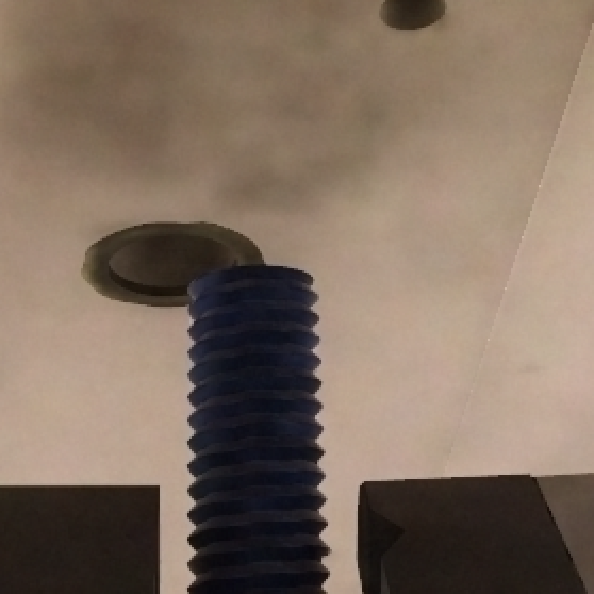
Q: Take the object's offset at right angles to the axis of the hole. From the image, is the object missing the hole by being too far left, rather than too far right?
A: No
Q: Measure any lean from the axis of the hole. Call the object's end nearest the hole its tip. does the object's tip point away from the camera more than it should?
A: no
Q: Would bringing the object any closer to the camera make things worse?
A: Yes
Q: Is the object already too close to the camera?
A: Yes
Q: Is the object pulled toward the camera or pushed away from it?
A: pulled
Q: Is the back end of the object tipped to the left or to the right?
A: left
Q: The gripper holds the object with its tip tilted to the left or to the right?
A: The tip is tilted to the right.
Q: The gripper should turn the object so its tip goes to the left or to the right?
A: So the tip goes to the left.
